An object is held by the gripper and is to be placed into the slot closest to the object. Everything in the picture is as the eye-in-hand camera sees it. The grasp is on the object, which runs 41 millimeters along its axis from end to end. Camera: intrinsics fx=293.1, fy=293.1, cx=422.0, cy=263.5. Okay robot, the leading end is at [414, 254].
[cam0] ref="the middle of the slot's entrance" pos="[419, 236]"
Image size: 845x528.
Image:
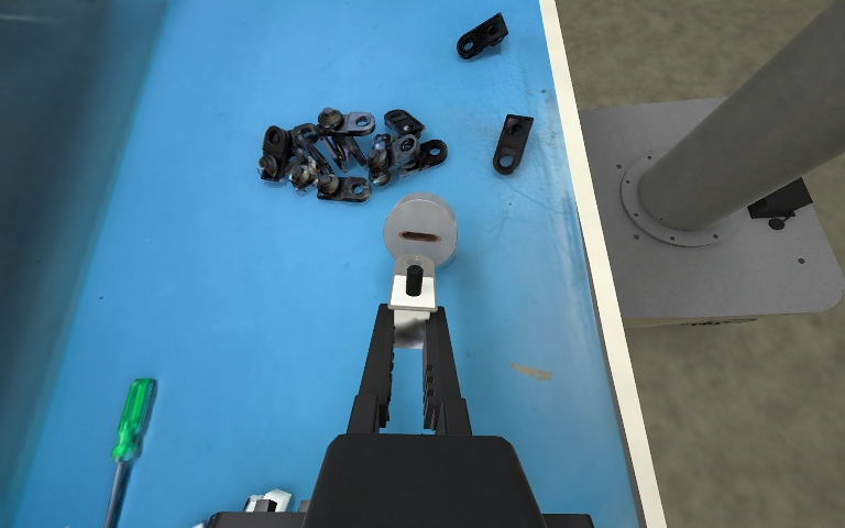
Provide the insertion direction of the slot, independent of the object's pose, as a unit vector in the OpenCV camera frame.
[0.08, -0.45, 0.89]
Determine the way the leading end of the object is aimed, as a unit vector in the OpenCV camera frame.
[0.00, -0.49, 0.87]
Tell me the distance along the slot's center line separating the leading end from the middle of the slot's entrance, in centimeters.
2.31 cm
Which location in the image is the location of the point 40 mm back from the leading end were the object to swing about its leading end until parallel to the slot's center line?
[402, 304]
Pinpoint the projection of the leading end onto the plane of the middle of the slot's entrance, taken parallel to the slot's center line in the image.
[419, 236]
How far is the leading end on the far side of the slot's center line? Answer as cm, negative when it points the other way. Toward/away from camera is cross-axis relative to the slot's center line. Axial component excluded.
-0.02
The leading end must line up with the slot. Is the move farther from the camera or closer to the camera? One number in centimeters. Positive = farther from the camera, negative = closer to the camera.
0.02
